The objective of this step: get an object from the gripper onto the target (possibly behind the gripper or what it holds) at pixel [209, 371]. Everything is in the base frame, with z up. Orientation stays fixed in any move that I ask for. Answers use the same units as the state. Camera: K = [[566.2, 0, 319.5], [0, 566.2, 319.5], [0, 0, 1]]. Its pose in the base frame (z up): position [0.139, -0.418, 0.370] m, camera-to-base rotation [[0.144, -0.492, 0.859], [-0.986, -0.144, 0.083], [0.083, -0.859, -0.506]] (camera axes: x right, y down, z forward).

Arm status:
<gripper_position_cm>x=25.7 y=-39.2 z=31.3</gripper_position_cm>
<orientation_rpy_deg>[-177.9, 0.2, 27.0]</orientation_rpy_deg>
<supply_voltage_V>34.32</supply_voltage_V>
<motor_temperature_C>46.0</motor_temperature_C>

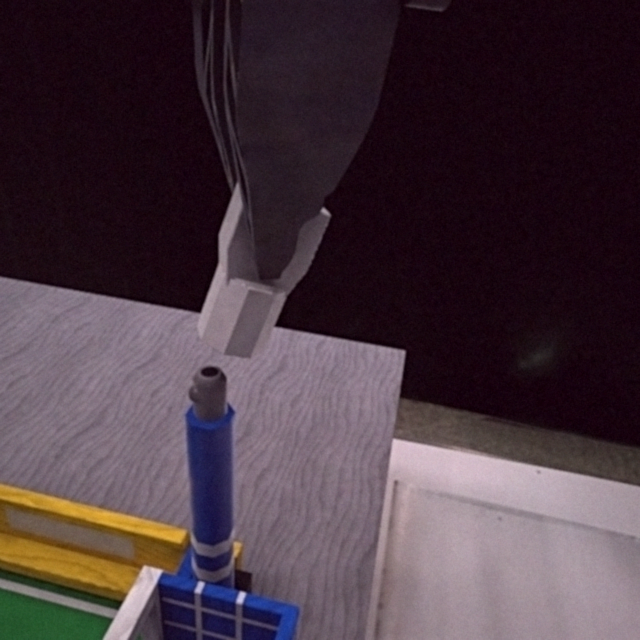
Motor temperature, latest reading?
46.0 C
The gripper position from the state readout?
x=25.7 y=-39.2 z=31.3
